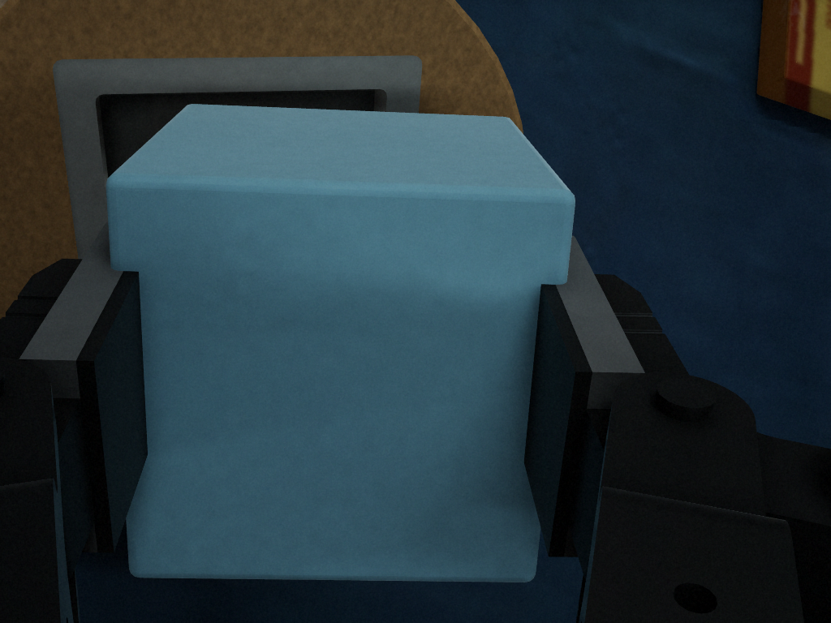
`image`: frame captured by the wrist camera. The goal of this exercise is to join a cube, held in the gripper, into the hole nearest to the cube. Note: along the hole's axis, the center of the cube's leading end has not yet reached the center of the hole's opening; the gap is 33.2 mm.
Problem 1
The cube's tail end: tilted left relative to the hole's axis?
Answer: yes
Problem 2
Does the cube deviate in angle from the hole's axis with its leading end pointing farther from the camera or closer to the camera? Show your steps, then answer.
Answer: Leading end at (346,265)
30 mm back along its center line: (342,334)
If it were straight, that would be at (384,378)
The difference has a component of 47.0 px closer to the camera
At about 5.87 px/mm, that's 47.0 / 5.87 = 8.0 mm
Its tail end leans asin(8.0 / 30) = 15° that way, so its leading end points farther from the camera
So: farther
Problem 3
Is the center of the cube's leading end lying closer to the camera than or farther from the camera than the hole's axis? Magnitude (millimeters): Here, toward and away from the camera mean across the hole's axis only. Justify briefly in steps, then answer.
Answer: Leading end at (346,265), hole at (249,219)
Gap along the axis ≈ 33.2 mm
Pushed straight in, it lands at (315,174)
Its miss has a component of 27.3 px closer to the camera
Scale that way ≈ 4.73 px/mm
Offset = 27.3 / 4.73 = 5.8 mm
So: 5.8 mm closer
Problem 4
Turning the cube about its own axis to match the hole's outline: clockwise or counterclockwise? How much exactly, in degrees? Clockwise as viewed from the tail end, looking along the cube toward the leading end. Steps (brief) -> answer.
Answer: Across its leading end, its midline runs from (189,260) to (500,270)
Matched to the hole, that would run from (189,262) to (500,268)
So it's rolled about 1° clockwise
So: 1 deg counterclockwise
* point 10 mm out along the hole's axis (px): (254,245)
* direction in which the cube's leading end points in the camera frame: [-0.05, -0.35, 0.94]
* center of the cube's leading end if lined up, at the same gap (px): (268,316)
